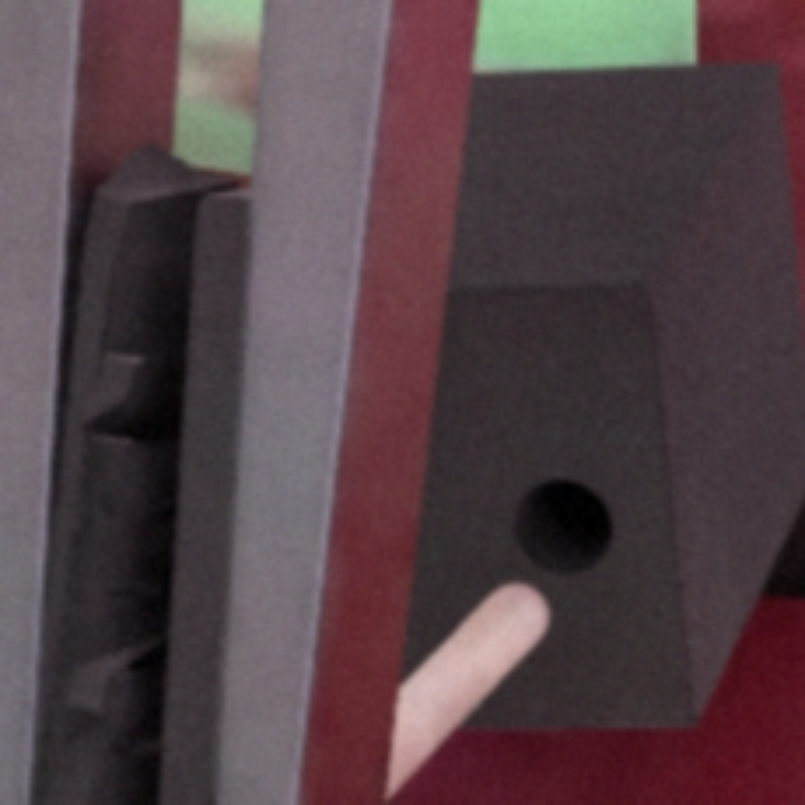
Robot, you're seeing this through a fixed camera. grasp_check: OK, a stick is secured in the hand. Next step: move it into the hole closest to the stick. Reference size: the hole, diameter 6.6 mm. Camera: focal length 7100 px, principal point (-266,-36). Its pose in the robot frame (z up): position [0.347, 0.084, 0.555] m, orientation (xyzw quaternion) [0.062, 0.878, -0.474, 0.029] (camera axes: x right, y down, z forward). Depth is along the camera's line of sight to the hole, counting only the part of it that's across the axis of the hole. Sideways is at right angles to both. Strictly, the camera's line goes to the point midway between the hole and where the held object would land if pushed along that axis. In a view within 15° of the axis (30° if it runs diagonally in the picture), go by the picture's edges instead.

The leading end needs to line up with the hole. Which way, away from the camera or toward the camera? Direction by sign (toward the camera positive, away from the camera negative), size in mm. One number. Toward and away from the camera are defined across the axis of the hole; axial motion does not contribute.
0.2
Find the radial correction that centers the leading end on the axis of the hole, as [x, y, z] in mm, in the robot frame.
[0.1, -0.1, 0.3]
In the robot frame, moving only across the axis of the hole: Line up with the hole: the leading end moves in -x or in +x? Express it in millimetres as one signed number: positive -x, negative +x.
-0.1
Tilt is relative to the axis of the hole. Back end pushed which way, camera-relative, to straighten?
Away from the camera.
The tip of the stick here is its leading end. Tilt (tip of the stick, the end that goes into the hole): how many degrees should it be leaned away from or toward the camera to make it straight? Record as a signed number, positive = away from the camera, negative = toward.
-6°
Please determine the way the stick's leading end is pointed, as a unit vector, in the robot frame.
[-0.36, -0.83, -0.42]
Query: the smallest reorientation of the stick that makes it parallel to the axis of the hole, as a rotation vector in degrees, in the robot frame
[-7, 2, 2]
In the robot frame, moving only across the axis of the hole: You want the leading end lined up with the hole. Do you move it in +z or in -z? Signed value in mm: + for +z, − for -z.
0.3
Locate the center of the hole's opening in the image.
(563,527)
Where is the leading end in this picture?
(519,613)
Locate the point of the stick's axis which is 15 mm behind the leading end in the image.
(463,670)
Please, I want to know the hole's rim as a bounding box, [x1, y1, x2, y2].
[514, 480, 612, 573]
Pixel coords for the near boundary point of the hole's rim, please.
(585,486)
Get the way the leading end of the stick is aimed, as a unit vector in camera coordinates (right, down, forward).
[0.34, -0.16, 0.93]
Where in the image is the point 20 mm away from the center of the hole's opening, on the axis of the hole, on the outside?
(501,636)
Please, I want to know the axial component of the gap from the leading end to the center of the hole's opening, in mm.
15.1
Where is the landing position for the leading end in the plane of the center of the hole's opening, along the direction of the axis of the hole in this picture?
(565,531)
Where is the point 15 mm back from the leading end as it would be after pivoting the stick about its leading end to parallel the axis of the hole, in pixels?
(471,700)
